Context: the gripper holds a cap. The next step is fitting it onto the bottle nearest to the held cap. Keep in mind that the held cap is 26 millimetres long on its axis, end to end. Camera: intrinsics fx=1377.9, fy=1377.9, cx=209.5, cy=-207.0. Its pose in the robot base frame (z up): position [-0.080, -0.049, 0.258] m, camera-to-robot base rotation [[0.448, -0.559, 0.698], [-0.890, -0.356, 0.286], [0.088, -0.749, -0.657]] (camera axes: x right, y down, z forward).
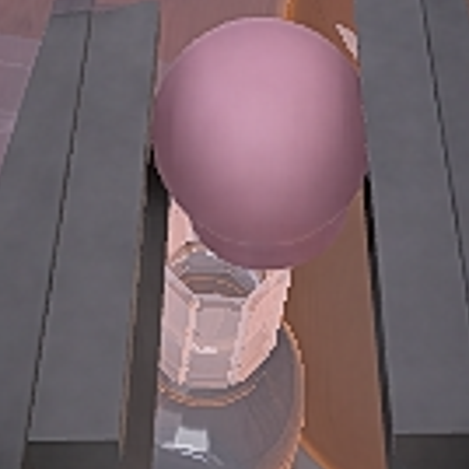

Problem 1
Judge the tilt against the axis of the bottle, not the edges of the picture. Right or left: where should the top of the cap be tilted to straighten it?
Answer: right
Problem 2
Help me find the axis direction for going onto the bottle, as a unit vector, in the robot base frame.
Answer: [0.00, 0.00, -1.00]
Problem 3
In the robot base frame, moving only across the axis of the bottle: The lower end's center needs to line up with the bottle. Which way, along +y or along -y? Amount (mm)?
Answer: +y, 4.2 mm
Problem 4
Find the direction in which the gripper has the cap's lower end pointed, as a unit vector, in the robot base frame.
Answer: [-0.02, -0.19, -0.98]
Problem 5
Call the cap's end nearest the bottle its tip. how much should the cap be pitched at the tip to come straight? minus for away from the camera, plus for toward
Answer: -4°
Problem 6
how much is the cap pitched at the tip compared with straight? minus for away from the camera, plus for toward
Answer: +4°
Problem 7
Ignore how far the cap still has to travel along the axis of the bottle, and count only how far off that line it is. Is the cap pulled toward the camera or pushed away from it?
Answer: pushed
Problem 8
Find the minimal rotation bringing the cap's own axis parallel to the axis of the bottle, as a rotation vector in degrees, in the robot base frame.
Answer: [11, -1, 0]
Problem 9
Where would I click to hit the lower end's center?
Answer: [267, 202]
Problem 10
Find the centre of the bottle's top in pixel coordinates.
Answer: [221, 239]
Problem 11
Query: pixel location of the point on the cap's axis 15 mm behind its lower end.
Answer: [261, 118]
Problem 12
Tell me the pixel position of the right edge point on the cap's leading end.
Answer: [348, 210]
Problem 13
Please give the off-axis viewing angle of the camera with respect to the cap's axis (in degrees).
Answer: 38 degrees
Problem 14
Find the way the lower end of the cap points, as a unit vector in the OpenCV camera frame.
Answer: [0.07, 0.81, 0.58]
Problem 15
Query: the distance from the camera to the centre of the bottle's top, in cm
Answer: 17.9 cm
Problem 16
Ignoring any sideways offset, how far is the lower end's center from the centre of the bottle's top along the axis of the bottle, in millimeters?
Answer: 8.6 mm
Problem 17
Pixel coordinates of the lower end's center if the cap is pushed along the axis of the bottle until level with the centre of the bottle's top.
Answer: [259, 241]
